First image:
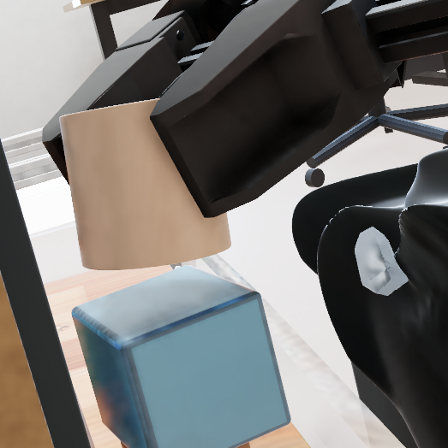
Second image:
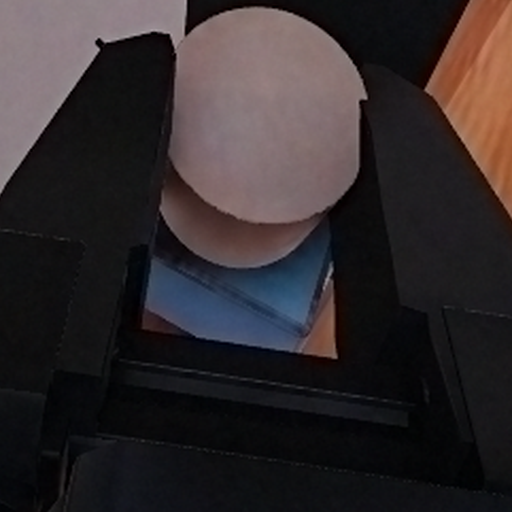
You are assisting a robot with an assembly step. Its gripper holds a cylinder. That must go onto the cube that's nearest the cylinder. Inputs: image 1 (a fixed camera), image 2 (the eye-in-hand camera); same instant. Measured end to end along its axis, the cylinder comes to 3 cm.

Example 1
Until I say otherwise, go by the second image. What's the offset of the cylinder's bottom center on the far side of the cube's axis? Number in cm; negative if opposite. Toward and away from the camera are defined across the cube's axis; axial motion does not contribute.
0.04
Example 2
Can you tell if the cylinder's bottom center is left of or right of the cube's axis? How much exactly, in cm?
Left, 0.41 cm
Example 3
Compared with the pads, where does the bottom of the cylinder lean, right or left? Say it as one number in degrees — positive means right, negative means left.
0.5
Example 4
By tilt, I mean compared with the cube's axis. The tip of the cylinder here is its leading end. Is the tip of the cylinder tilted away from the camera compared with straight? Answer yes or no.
yes
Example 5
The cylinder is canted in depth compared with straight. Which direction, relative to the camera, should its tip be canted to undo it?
Toward the camera
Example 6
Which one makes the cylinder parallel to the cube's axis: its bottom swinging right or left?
Right
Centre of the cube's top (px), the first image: (159, 299)
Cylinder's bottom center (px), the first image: (155, 254)
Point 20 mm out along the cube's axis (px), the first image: (134, 206)
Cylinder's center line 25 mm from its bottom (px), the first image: (136, 129)
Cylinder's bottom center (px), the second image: (239, 168)
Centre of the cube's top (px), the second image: (255, 205)
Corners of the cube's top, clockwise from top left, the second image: (212, 99), (359, 167), (309, 340), (137, 247)
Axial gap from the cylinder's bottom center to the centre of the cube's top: 1.03 cm
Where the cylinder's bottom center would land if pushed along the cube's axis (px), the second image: (233, 195)
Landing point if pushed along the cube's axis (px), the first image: (168, 303)
